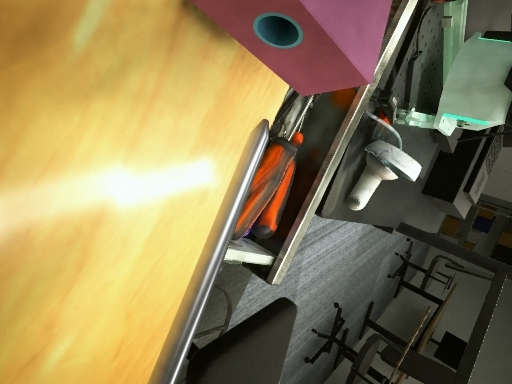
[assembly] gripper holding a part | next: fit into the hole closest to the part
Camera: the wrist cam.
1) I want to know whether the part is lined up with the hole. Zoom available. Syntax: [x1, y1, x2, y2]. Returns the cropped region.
[140, 0, 450, 310]
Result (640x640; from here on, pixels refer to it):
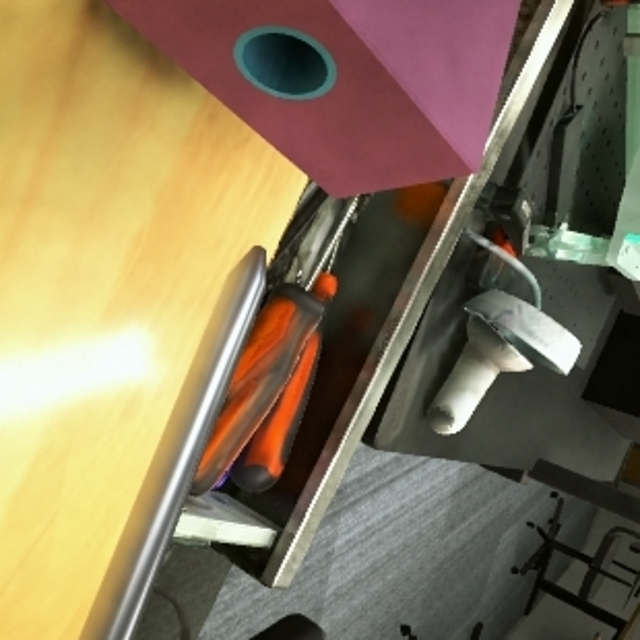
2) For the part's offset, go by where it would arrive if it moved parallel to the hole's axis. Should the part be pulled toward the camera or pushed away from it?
pulled
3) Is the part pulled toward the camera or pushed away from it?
pushed
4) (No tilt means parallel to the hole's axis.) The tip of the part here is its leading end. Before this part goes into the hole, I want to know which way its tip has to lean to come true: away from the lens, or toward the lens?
Toward the lens
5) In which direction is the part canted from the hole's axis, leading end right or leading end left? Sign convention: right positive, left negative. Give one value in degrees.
5
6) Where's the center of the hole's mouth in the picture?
(284, 65)
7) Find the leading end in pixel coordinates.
(259, 249)
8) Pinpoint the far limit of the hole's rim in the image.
(277, 91)
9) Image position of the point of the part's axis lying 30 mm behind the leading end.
(151, 515)
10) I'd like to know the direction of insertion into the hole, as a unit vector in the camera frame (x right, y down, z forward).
[0.28, -0.95, 0.15]
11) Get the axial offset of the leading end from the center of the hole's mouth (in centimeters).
2.06 cm
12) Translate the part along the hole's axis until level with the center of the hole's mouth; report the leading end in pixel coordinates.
(310, 78)
